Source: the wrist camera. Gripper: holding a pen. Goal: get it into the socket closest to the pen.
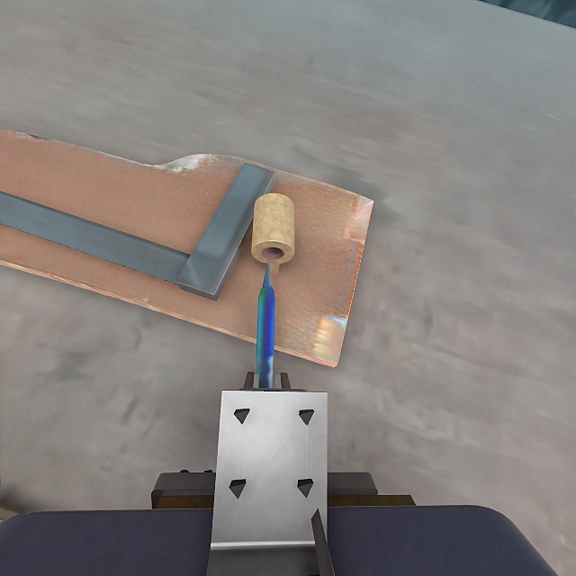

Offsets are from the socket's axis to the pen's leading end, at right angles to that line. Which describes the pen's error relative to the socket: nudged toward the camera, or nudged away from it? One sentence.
It's nudged toward the camera.

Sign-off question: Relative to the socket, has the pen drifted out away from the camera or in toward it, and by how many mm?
In toward the camera, 3.2 mm

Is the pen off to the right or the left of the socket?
It's off to the left.

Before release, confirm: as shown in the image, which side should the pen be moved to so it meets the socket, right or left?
Right

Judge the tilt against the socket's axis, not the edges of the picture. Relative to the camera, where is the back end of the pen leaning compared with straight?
Away from the camera

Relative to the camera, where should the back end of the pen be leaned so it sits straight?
Toward the camera
